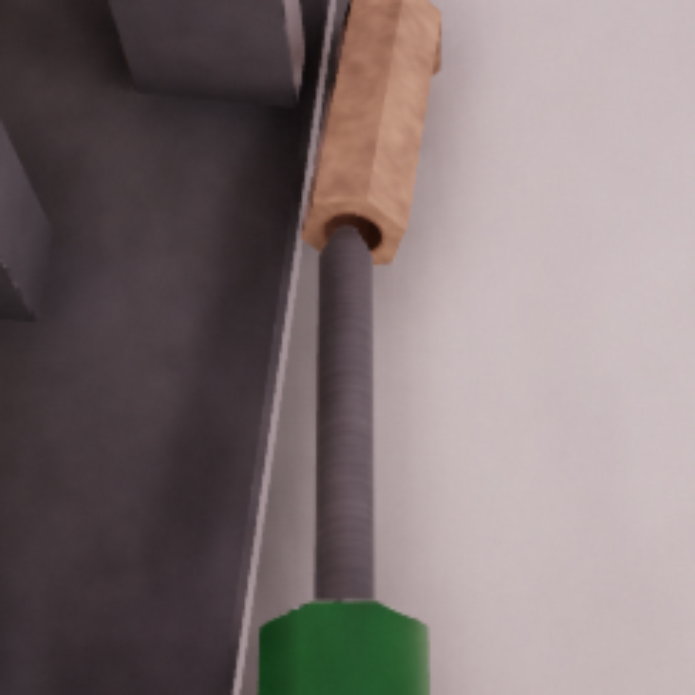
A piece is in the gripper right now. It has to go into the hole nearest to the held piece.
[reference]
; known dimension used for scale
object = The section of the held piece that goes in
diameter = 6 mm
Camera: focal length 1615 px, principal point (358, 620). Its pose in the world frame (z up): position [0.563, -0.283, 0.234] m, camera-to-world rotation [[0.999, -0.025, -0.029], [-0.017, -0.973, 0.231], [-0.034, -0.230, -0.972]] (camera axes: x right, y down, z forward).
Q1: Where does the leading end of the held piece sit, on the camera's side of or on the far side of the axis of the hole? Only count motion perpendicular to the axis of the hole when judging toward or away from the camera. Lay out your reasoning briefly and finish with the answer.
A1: Leading end at (345, 231), hole at (352, 234)
Gap along the axis ≈ 1.3 mm
Pushed straight in, it lands at (347, 221)
Its miss has a component of 11.3 px towards the camera
Scale that way ≈ 5.92 px/mm
Offset = 11.3 / 5.92 = 1.9 mm
So: Camera's side
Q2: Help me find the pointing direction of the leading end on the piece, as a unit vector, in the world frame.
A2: [0.01, 0.97, -0.23]
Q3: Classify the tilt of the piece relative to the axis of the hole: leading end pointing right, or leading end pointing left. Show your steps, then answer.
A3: Leading end at (345, 231)
50 mm back along its center line: (344, 638)
If it were straight, that would be at (272, 633)
The difference has a component of 71.4 px right
At about 10.35 px/mm, that's 71.4 / 10.35 = 6.9 mm
Its back end leans asin(6.9 / 50) = 8° that way, so its leading end points left
So: Left
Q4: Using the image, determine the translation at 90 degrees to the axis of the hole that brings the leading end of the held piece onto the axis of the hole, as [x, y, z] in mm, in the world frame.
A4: [0.5, -0.5, -1.9]
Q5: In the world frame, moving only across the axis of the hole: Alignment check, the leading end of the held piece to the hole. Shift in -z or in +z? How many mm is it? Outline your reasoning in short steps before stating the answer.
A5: Move right ≈ 0.8 mm, along [0.98, -0.18, -0.12]
Move away from the camera ≈ 1.9 mm, along [-0.16, -0.21, -0.96]
z: 0.8 × -0.12 + 1.9 × -0.96 = -1.9 mm
So: 1.9 mm -z
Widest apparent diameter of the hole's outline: 59 px
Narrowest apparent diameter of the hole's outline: 39 px
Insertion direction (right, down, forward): [0.14, -0.88, 0.45]
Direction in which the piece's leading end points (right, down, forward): [0.00, -0.89, 0.45]
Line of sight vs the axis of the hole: 50 deg
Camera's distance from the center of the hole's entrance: 18.6 cm
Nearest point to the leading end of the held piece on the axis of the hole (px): (351, 243)
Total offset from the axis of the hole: 2.1 mm
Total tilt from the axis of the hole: 8 deg
